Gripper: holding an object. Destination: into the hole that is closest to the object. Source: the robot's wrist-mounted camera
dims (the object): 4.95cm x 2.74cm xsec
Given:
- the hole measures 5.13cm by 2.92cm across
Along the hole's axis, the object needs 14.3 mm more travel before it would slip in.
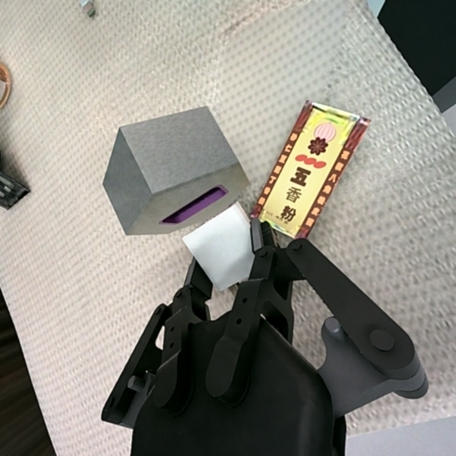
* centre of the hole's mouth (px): (195, 207)
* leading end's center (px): (210, 219)
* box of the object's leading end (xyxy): [179, 200, 238, 239]
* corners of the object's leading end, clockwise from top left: (179, 239), (190, 231), (238, 200), (236, 203)
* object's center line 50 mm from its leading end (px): (244, 270)
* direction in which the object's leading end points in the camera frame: [-0.54, -0.83, -0.12]
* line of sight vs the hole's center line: 73°
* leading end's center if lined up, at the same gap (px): (203, 222)
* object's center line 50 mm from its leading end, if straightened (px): (241, 276)
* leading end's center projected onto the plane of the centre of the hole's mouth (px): (202, 203)
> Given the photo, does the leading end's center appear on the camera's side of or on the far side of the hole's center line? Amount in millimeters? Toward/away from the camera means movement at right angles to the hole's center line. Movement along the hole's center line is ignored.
Unclear from this view: probably between 4.0 mm to the camera's side and 8.0 mm to the far side. I'd look again from closer, or from another side.
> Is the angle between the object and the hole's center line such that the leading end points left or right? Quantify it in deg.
left, 6°
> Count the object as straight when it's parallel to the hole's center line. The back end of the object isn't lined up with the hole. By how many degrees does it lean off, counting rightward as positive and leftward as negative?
+6°
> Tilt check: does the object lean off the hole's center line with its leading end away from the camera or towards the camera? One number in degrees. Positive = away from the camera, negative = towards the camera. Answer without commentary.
-14
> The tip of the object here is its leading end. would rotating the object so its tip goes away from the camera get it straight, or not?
yes
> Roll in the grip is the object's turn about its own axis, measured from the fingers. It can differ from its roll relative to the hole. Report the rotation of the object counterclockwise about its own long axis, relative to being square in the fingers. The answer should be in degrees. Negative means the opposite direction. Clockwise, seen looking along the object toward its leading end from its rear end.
-10
